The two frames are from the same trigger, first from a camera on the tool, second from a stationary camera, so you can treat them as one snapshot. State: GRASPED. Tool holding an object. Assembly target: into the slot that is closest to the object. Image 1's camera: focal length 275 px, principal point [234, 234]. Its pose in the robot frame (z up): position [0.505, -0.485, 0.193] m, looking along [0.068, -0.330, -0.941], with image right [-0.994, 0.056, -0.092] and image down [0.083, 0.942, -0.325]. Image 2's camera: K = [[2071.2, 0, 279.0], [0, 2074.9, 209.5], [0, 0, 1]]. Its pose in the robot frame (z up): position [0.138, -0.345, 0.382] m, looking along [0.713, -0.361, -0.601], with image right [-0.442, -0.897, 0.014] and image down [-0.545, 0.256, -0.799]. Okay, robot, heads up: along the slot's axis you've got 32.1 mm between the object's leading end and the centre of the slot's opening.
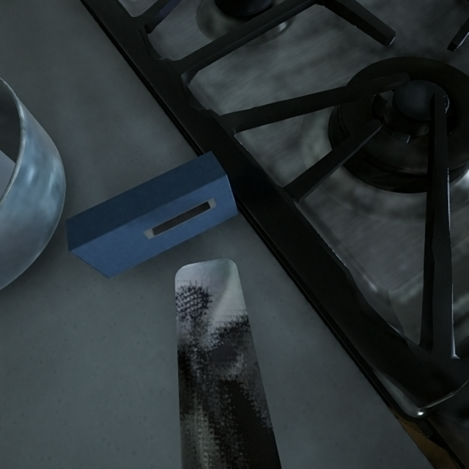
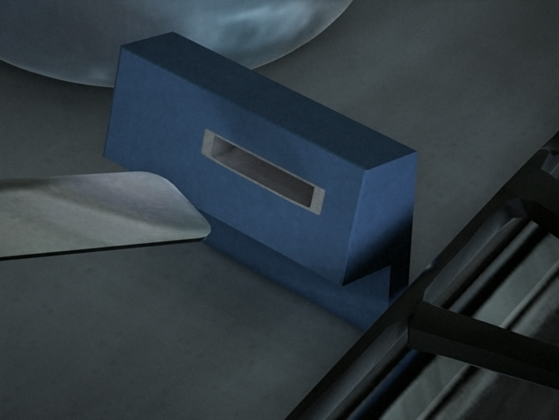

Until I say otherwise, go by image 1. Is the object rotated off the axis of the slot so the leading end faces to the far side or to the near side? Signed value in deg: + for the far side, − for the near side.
3
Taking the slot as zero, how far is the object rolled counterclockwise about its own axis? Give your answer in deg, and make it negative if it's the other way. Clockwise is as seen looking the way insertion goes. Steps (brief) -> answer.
Across its leading end, its midline runs from [180, 266] to [228, 257]
Matched to the slot, that would run from [181, 268] to [228, 255]
So it's rolled about 8° clockwise
So: -8
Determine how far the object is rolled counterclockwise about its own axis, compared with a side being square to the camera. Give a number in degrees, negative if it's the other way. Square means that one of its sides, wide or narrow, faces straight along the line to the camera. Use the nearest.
5
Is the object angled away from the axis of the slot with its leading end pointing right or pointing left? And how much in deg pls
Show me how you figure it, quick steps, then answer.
Leading end at [204, 262]
50 mm back along its center line: [218, 370]
If it were straight, that would be at [249, 360]
The difference has a component of 31.9 px left
At about 2.62 px/mm, that's 31.9 / 2.62 = 12.2 mm
Its tail end leans asin(12.2 / 50) = 14° that way, so its leading end points right
So: 14° right
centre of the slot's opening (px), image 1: [181, 218]
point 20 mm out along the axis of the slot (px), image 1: [192, 245]
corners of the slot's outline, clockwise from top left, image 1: [149, 229], [207, 201], [211, 208], [154, 236]
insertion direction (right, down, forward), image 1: [-0.41, -0.72, 0.56]
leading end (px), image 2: [189, 204]
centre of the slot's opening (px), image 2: [261, 171]
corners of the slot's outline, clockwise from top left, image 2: [214, 135], [314, 187], [309, 209], [210, 157]
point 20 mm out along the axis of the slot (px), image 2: [213, 189]
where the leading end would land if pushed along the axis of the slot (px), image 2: [267, 176]
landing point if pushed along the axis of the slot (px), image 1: [184, 217]
